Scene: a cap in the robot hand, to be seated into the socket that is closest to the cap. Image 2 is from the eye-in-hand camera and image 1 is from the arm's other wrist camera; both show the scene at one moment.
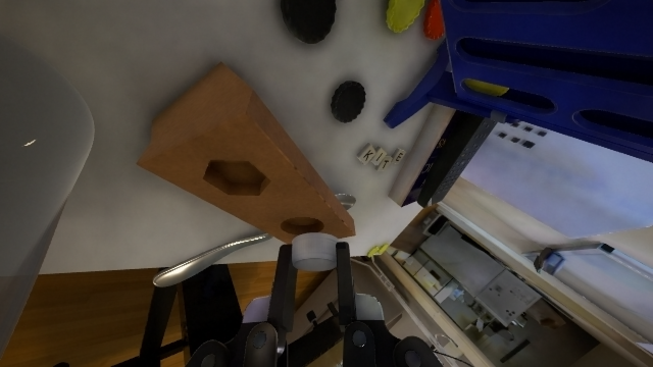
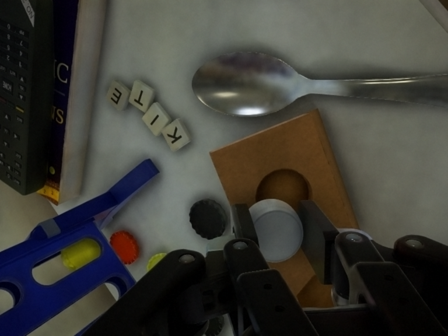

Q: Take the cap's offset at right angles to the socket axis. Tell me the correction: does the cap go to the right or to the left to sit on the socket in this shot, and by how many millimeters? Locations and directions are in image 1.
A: To the left, 8.6 millimeters

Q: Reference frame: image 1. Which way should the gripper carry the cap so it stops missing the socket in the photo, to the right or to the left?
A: It should carry it to the left.

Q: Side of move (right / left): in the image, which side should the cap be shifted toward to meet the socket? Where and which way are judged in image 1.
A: Left

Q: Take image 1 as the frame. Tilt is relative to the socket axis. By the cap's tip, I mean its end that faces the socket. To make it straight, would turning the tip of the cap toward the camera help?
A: Yes

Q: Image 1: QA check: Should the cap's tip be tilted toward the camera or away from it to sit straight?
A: The tip should be tilted 3° toward the camera.

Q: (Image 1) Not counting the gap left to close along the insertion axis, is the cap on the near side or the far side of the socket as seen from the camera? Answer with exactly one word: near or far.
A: near
